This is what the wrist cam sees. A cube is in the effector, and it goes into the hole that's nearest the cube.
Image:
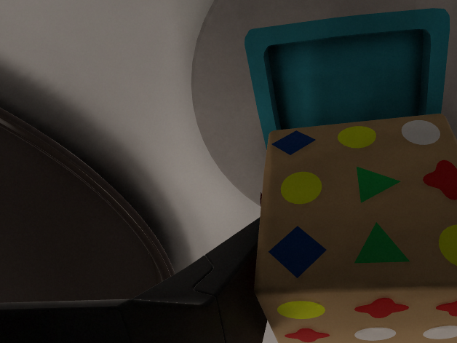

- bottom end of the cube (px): (356, 178)
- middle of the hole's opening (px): (349, 116)
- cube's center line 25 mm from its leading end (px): (363, 234)
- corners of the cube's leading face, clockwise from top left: (268, 128), (444, 110), (422, 215), (296, 224)
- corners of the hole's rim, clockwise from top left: (258, 46), (432, 24), (421, 172), (287, 184)
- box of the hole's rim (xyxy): [258, 24, 432, 184]
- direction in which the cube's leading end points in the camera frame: [-0.01, -0.75, 0.66]
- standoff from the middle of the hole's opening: 16.7 mm
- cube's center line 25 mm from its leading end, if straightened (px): (363, 222)
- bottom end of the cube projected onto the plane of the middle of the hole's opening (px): (353, 155)

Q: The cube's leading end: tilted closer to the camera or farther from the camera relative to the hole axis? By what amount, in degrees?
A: 13° closer

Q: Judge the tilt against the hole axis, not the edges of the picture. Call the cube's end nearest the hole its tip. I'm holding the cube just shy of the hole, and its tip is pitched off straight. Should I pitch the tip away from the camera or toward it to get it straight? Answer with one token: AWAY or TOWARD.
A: AWAY

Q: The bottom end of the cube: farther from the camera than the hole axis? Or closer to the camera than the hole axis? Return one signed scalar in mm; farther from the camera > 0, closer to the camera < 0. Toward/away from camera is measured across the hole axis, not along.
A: 17.9
